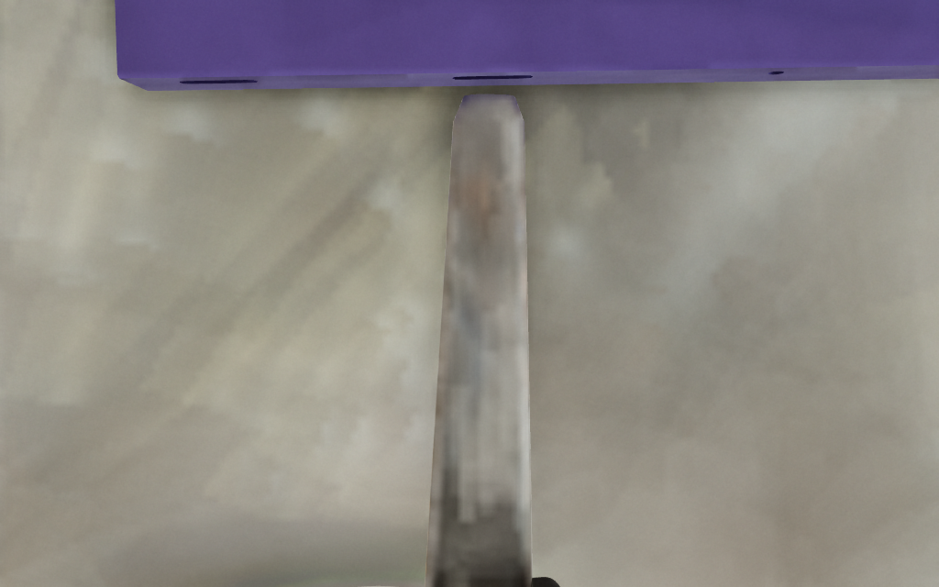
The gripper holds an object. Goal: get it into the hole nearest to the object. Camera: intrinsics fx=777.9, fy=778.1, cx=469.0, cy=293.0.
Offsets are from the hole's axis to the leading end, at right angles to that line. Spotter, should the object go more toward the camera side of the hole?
Yes

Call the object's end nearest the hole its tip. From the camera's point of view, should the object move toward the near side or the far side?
Toward the near side.

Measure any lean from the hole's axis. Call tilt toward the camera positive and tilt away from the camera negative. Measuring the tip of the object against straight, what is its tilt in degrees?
-10.7°

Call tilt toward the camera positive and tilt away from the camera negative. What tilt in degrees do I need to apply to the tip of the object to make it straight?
+10.7°

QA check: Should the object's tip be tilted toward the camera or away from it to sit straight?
The tip should be tilted 10.7° toward the camera.
